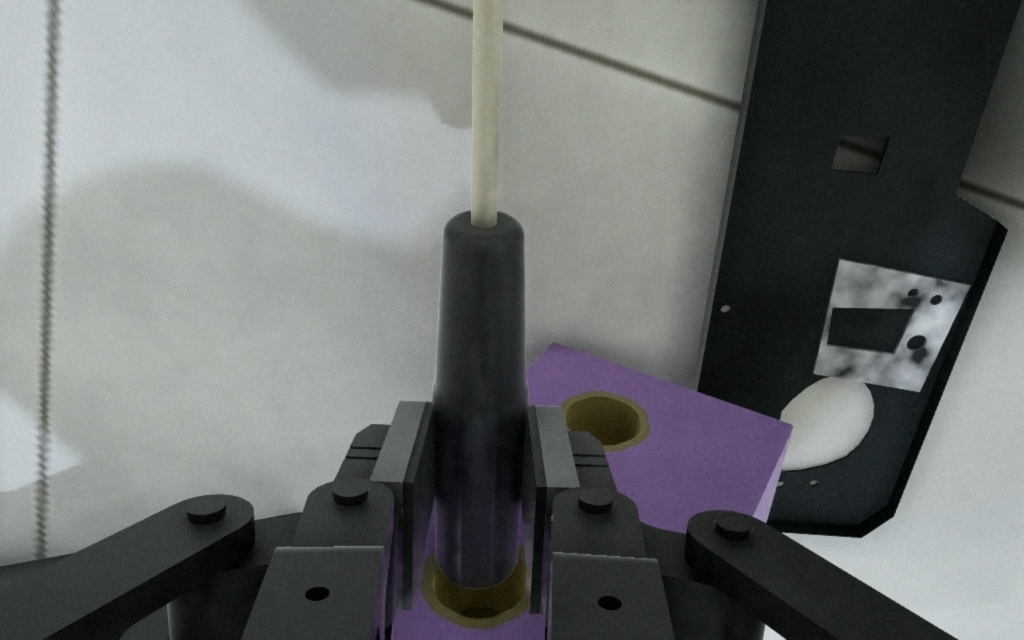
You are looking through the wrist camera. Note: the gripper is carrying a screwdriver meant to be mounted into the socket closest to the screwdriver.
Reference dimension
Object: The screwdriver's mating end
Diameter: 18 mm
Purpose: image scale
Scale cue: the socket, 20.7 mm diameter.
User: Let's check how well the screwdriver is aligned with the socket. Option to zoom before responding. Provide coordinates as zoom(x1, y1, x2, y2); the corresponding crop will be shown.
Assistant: zoom(300, 280, 660, 640)
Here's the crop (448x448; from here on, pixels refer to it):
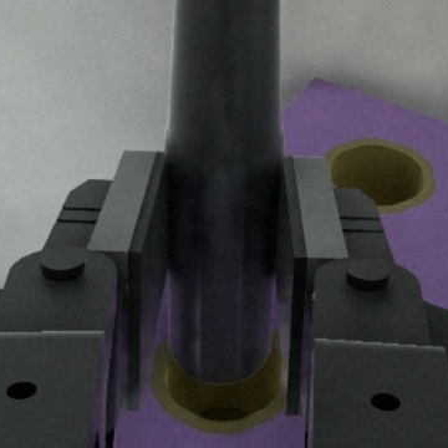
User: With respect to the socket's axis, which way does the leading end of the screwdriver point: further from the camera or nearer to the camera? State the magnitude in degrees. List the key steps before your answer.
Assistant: If it were straight, the screwdriver would be seen about 41° from end-on
It's seen about 40° from end-on
Its tail end leans 41 - 40 = 1° nearer to the camera, so its leading end points further from the camera
Answer: further, 1°
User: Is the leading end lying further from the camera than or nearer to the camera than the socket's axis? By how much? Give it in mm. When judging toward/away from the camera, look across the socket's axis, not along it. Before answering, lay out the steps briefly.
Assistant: Leading end at (220,352), socket at (224,370)
Gap along the axis ≈ 0.8 mm
Pushed straight in, it lands at (220,355)
Its miss has a component of 14.7 px further from the camera
Scale that way ≈ 4.61 px/mm
Offset = 14.7 / 4.61 = 3.2 mm
Answer: further, 3.2 mm
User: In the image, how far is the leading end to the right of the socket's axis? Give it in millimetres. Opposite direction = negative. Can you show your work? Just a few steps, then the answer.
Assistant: Leading end at (220,352), socket at (224,370)
Gap along the axis ≈ 0.8 mm
Pushed straight in, it lands at (220,355)
Its miss has a component of 4.1 px to the left
Scale that way ≈ 5.75 px/mm
Offset = 4.1 / 5.75 = 0.7 mm
Answer: -0.7
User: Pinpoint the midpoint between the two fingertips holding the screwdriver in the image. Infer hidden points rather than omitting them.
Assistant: (221,229)
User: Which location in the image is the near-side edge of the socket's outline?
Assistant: (223,421)
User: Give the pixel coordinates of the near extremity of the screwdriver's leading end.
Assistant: (219,391)
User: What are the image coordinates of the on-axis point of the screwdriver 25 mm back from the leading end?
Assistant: (222,247)
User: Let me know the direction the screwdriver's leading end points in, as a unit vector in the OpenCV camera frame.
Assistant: [-0.04, 0.84, 0.54]
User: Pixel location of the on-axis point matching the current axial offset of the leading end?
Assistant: (224,367)
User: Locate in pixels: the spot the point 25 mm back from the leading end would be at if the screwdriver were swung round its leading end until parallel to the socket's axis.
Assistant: (221,247)
